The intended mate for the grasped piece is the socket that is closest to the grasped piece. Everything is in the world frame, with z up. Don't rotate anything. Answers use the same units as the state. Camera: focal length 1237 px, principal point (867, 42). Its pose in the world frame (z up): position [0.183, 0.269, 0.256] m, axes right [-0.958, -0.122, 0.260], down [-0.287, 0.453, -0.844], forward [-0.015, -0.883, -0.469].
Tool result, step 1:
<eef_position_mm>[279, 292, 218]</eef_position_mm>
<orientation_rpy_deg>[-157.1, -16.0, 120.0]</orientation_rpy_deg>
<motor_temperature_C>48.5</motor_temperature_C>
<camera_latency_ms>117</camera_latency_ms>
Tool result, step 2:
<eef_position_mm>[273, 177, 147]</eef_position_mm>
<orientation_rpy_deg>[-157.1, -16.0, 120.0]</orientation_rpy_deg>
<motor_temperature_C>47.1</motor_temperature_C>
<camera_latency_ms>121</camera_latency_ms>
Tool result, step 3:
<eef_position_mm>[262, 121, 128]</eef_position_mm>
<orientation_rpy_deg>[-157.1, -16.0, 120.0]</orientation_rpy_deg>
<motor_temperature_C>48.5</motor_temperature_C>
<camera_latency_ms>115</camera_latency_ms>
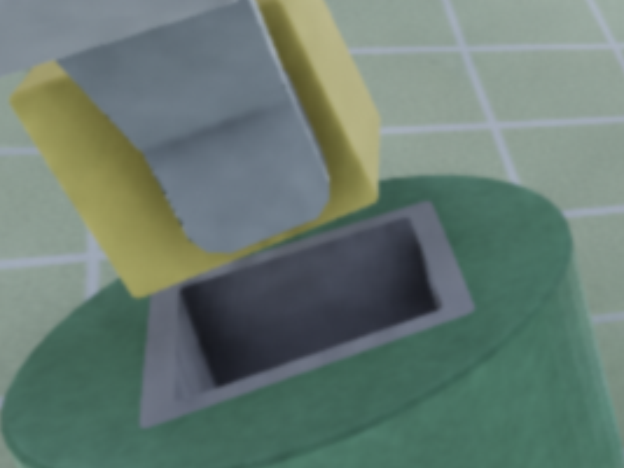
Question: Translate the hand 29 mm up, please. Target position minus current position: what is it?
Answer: [0, 0, 29]
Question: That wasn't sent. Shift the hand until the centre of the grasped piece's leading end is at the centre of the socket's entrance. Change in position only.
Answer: [-11, 9, -9]
